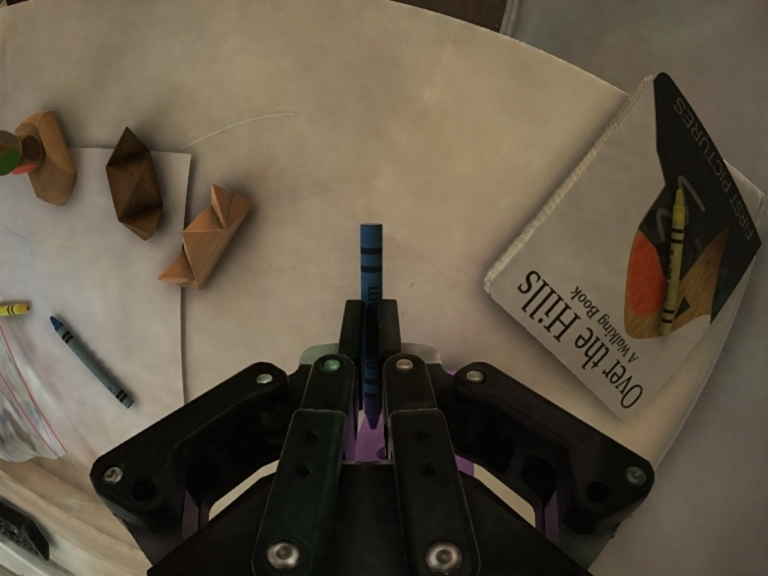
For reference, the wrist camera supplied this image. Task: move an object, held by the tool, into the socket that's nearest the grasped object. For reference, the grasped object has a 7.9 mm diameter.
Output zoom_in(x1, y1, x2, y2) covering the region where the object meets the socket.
zoom_in(320, 340, 450, 470)
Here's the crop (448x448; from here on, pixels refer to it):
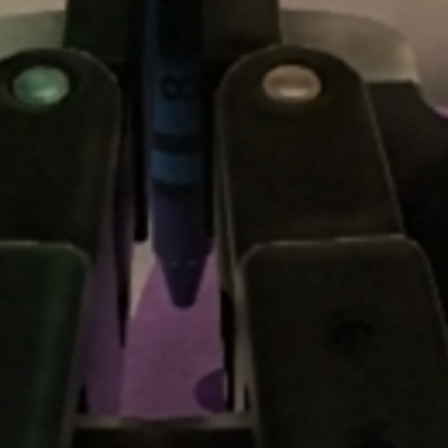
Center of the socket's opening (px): (230, 390)
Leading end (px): (183, 305)
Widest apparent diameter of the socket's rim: 74 px
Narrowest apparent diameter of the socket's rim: 47 px
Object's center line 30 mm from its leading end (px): (180, 95)
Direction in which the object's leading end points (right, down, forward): [0.00, 0.97, 0.26]
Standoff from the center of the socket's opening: 8.3 mm
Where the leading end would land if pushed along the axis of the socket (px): (190, 355)
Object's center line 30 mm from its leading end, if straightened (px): (157, 98)
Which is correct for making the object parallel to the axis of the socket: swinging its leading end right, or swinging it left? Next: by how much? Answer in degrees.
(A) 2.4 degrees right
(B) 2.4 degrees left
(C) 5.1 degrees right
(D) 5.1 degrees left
C
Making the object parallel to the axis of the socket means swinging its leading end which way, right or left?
Right
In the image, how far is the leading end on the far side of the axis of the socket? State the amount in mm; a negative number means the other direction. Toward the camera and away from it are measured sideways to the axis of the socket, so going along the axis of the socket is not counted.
7.8
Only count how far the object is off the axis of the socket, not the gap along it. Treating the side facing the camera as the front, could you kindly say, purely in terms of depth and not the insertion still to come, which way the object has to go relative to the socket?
Toward the front
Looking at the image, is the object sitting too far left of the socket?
Yes
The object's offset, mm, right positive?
-4.5 mm
